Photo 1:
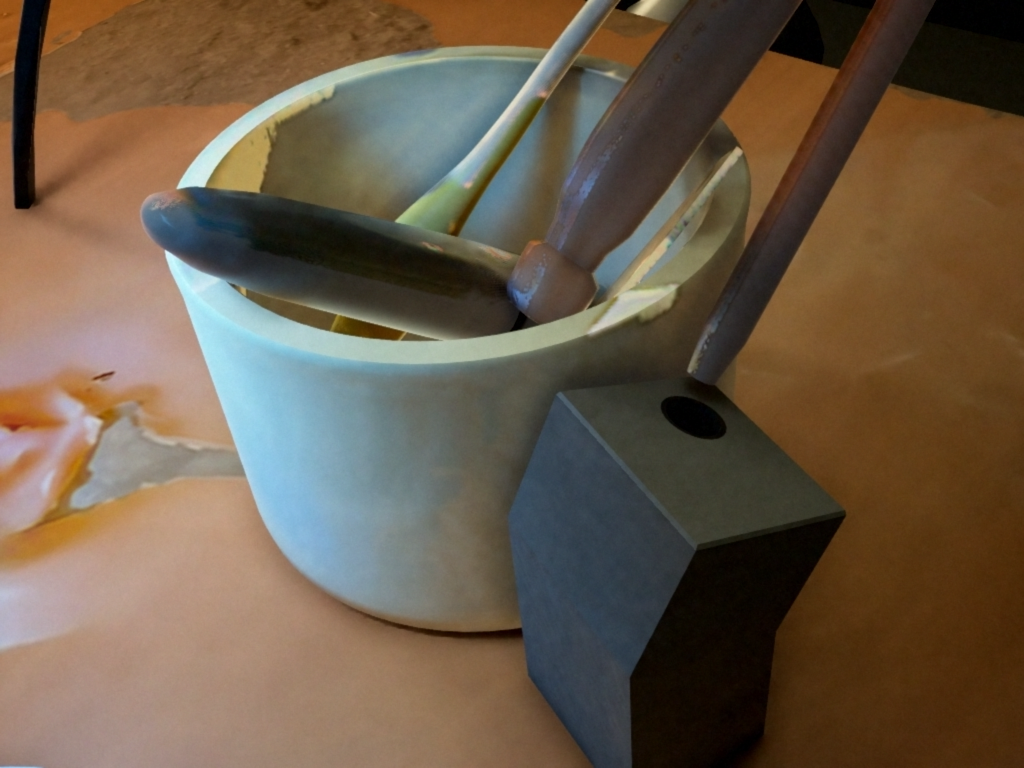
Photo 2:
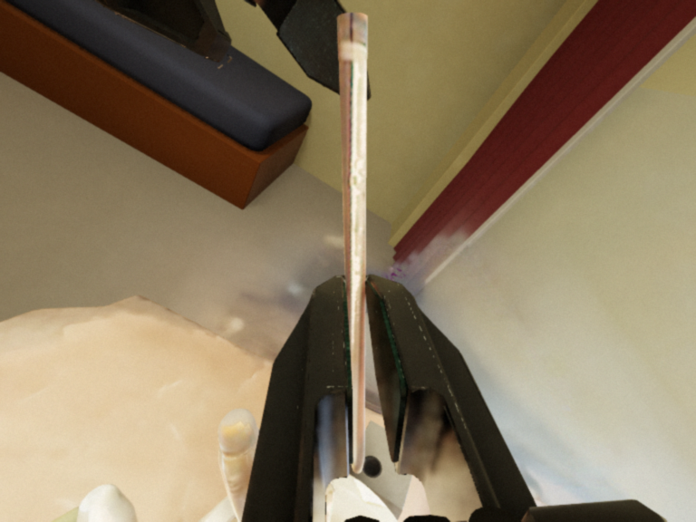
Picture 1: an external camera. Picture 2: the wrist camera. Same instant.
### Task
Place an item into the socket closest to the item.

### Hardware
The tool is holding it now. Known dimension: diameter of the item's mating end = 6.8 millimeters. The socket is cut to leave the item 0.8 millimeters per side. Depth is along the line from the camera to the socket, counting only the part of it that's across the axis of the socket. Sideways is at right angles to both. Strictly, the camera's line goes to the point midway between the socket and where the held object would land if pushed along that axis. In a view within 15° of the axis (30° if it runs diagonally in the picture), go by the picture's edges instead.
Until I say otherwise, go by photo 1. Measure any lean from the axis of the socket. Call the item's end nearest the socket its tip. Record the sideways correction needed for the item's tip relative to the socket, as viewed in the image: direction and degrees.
Right, 3°
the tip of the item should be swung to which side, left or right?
right
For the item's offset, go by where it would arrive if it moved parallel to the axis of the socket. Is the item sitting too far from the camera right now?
Yes
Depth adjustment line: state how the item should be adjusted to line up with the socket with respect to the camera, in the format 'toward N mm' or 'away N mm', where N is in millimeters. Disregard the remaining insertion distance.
toward 8.1 mm
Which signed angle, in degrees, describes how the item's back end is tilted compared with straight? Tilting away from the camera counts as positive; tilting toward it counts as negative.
+11°
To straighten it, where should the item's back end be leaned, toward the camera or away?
It should be leaned toward the camera.
